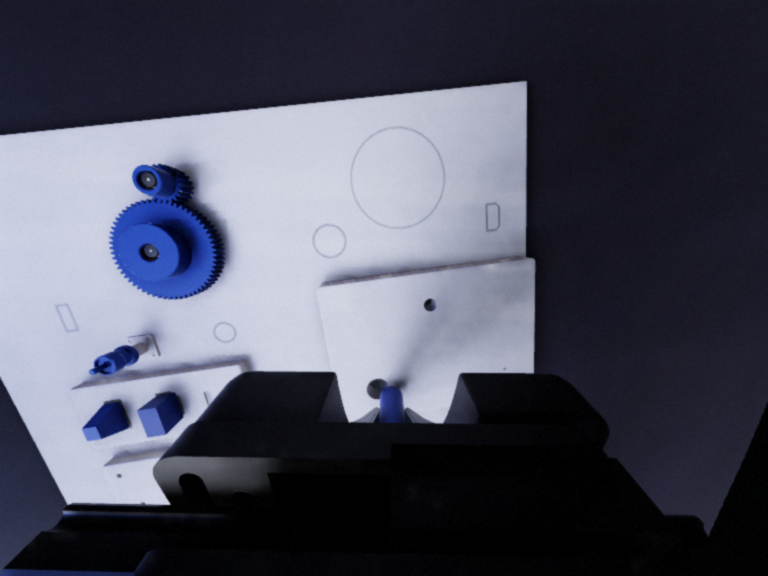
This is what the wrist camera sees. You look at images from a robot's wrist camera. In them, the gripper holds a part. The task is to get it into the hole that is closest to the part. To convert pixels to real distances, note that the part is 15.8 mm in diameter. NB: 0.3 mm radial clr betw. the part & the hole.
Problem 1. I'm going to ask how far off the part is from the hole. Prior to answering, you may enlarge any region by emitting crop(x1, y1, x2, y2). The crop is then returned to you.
crop(330, 360, 430, 460)
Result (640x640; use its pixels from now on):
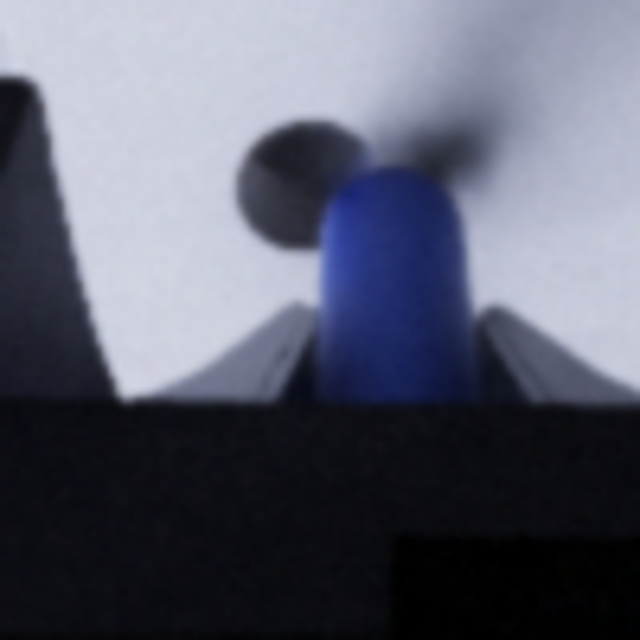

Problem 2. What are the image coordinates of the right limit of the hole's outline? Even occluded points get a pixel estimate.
(383, 177)

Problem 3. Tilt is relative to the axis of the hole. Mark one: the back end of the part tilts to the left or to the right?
left

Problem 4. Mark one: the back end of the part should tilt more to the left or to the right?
right

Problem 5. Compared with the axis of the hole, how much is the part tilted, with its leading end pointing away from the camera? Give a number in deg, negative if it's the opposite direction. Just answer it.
9.7

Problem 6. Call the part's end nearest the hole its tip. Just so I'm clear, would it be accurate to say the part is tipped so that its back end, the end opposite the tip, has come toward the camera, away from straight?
Yes

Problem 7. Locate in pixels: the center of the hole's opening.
(309, 187)

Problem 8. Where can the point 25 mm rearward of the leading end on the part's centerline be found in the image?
(396, 365)

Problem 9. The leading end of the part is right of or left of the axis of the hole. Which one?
Right

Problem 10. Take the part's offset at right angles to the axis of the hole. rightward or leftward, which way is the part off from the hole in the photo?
rightward

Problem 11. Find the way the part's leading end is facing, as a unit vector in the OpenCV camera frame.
[0.02, -0.05, 1.00]

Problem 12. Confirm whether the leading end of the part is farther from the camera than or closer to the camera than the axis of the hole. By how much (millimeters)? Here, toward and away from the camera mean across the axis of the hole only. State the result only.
Farther, 2.6 mm

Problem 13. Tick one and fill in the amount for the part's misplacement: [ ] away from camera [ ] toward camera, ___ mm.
Away from camera, 2.6 mm

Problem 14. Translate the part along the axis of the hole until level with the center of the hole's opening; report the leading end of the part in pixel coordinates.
(388, 197)

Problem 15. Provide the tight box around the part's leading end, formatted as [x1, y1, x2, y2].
[322, 164, 464, 302]

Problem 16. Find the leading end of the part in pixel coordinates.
(393, 233)

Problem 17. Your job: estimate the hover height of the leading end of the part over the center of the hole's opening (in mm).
6.4 mm

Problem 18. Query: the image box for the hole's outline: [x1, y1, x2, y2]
[237, 121, 382, 251]
